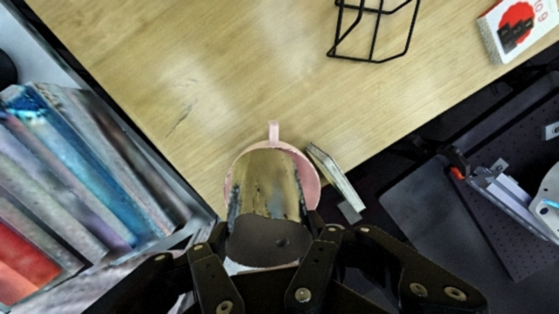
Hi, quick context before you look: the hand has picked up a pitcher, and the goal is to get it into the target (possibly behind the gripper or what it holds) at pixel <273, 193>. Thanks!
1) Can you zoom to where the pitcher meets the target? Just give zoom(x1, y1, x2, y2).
zoom(140, 20, 370, 250)
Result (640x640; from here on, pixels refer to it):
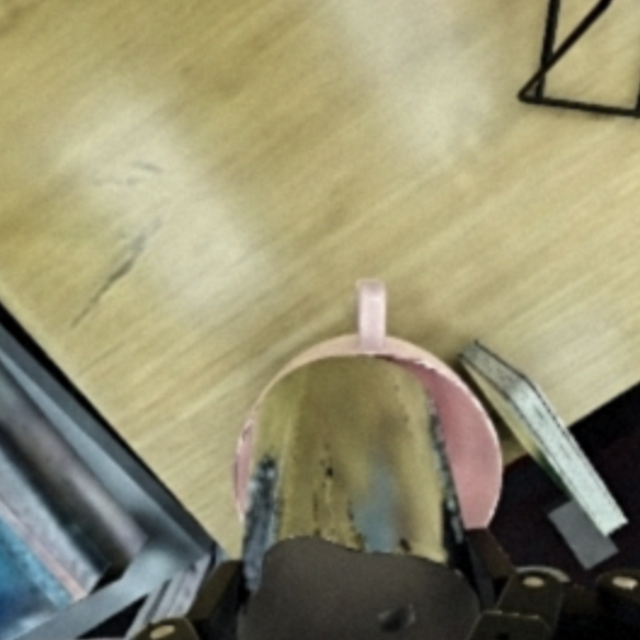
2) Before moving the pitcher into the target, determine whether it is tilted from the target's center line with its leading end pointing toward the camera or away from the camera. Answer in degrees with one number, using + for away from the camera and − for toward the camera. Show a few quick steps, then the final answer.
Leading end at (348, 433)
50 mm back along its center line: (355, 531)
If it were straight, that would be at (350, 491)
The difference has a component of 43.7 px away from the camera
At about 2.72 px/mm, that's 43.7 / 2.72 = 16.1 mm
Its back end leans asin(16.1 / 50) = 19° that way, so its leading end points toward the camera
Answer: -19
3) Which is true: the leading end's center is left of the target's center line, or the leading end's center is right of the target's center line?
left
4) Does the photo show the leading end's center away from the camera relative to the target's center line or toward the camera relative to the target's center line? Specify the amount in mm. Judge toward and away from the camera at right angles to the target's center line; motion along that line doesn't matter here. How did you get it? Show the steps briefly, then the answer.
Leading end at (348, 433), target at (370, 483)
Gap along the axis ≈ 14.8 mm
Pushed straight in, it lands at (348, 421)
Its miss has a component of 63.5 px toward the camera
Scale that way ≈ 2.02 px/mm
Offset = 63.5 / 2.02 = 31.4 mm
Answer: toward, 31.4 mm
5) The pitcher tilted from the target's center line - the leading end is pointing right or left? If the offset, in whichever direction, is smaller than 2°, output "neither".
neither
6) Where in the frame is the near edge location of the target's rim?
(361, 355)
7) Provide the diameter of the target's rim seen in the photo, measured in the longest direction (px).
262 px
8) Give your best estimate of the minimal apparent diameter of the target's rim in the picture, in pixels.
235 px
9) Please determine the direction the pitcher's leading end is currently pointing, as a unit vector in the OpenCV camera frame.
[-0.11, -0.56, 0.82]
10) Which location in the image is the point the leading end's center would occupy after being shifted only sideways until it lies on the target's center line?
(372, 499)
